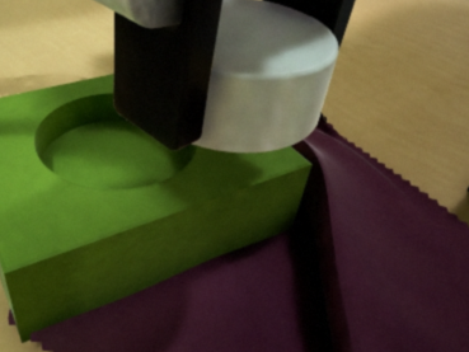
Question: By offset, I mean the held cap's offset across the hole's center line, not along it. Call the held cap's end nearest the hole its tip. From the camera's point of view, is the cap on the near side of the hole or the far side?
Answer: The near side.
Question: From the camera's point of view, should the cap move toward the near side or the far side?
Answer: Toward the far side.
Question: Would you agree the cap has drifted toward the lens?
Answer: Yes
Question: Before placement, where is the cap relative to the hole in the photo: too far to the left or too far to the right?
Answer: It's too far to the right.
